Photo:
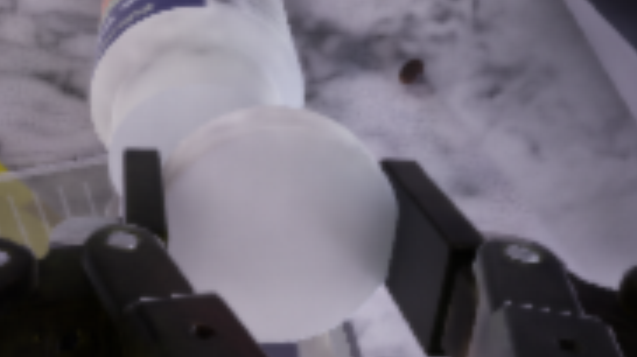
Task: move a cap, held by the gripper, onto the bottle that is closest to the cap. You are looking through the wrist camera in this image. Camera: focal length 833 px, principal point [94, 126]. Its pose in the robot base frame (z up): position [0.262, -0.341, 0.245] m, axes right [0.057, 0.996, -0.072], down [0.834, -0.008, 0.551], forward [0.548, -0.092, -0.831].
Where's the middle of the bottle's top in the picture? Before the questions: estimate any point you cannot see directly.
[199, 163]
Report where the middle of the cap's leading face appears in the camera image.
[265, 214]
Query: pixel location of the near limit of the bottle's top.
[189, 84]
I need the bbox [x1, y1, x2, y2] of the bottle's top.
[107, 84, 292, 233]
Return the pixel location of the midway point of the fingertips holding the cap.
[261, 194]
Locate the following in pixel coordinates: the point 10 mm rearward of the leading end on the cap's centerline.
[273, 240]
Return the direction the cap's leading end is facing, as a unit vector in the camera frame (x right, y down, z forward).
[0.04, -0.37, 0.93]
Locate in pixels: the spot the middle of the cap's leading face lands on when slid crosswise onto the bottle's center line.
[202, 223]
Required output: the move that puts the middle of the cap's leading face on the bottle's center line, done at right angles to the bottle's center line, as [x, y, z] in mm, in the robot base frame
[2.2, -12.4, 0.0]
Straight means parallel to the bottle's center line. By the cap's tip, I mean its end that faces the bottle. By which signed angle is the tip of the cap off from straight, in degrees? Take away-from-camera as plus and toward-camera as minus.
+11.2°
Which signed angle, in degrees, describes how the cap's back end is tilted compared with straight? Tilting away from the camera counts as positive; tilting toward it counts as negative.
-11.2°
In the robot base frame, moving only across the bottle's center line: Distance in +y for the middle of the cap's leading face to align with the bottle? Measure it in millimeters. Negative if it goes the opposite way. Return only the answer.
-12.4
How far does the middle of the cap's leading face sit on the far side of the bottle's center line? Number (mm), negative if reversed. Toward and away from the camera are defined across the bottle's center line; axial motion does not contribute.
-0.8
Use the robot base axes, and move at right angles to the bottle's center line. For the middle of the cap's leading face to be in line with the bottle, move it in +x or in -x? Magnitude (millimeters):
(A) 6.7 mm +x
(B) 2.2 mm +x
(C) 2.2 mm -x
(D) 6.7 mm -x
B
